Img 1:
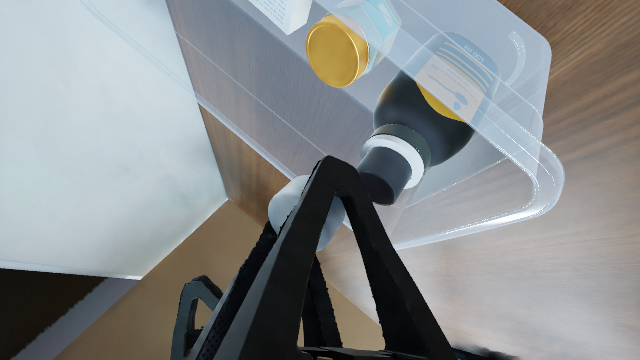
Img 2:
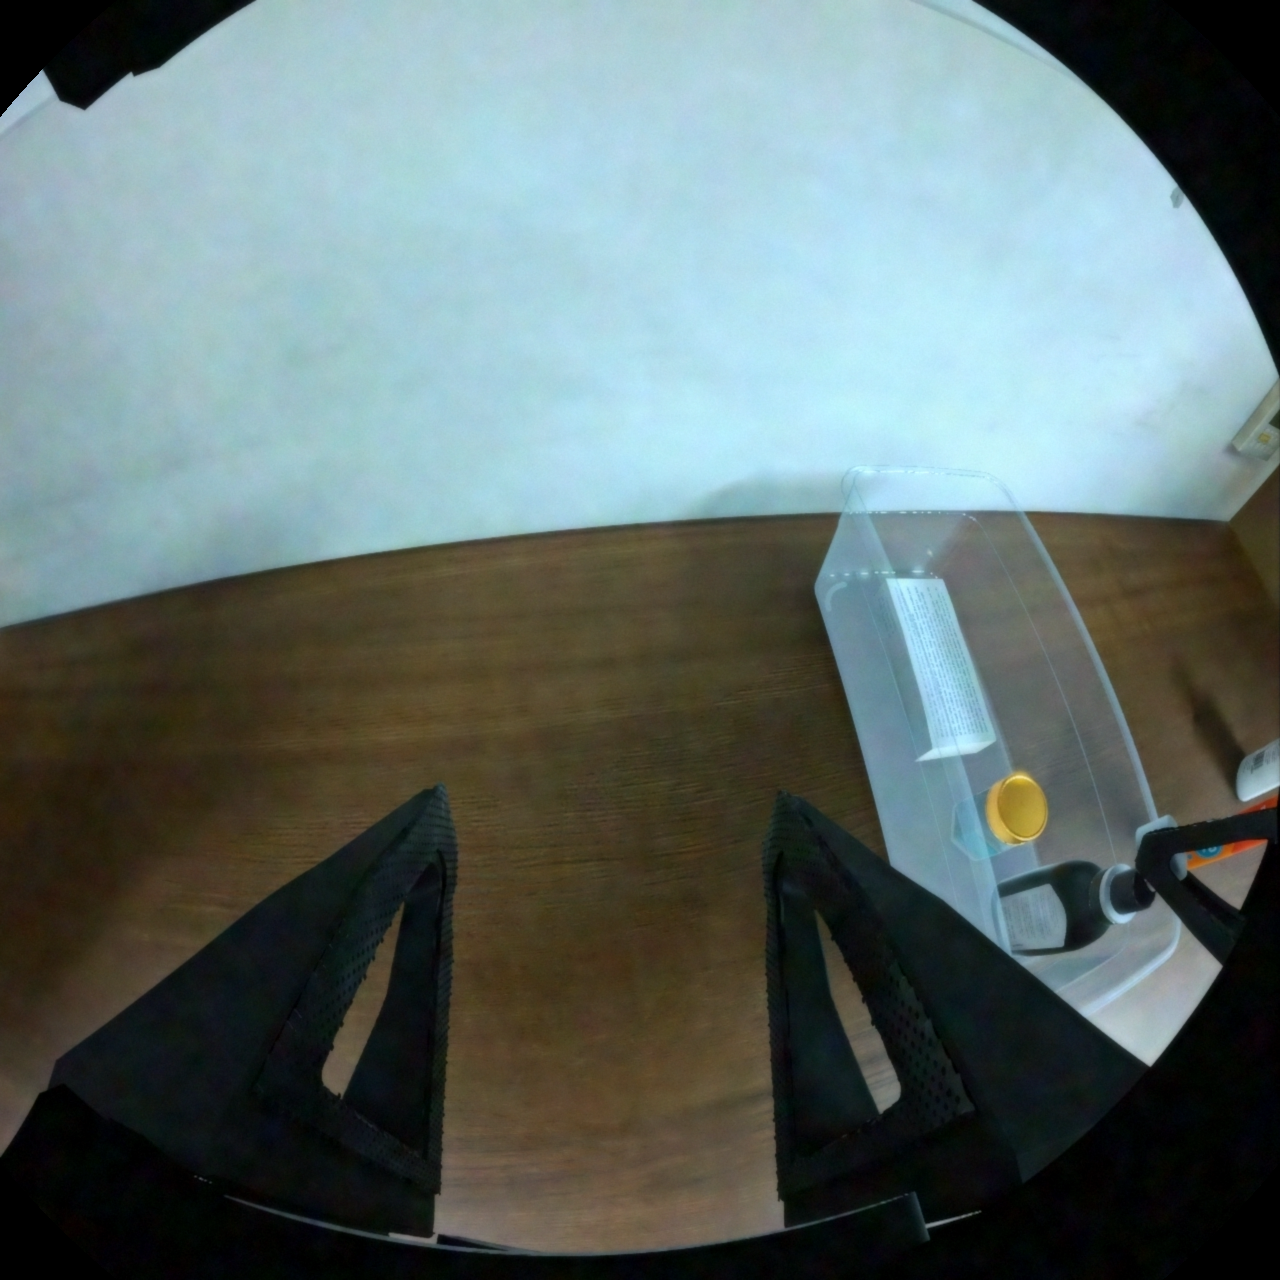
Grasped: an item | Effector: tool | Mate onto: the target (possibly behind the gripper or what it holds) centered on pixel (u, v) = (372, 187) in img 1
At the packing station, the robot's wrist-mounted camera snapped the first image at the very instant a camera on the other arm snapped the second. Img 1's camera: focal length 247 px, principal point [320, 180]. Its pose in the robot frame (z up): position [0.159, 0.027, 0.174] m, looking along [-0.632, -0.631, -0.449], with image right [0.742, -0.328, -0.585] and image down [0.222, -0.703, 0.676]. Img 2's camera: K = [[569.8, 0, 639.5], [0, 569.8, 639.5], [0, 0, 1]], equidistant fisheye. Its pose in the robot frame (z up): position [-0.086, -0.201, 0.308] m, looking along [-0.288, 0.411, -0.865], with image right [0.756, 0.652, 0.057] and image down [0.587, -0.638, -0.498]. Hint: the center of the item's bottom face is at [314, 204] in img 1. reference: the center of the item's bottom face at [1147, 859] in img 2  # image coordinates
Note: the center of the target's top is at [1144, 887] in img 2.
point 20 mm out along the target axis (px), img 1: [348, 222]
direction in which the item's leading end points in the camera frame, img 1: [0.46, -0.46, 0.76]
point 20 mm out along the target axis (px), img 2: [1174, 878]
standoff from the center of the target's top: 17.2 mm
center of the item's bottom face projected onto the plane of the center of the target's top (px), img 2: [1120, 867]
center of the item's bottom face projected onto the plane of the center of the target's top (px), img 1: [335, 178]
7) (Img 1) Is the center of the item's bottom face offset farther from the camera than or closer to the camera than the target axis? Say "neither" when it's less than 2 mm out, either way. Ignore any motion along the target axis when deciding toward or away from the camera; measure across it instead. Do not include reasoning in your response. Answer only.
farther
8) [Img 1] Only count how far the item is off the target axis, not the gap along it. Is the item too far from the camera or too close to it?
Too far from the camera, by 13.3 mm.
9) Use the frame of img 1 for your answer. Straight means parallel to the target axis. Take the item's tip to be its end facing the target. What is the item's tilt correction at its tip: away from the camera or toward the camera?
The tip needs 23° toward the camera.
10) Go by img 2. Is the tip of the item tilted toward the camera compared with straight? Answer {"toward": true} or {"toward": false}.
{"toward": true}
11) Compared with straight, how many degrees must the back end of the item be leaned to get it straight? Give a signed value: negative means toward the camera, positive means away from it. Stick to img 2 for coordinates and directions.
-23°
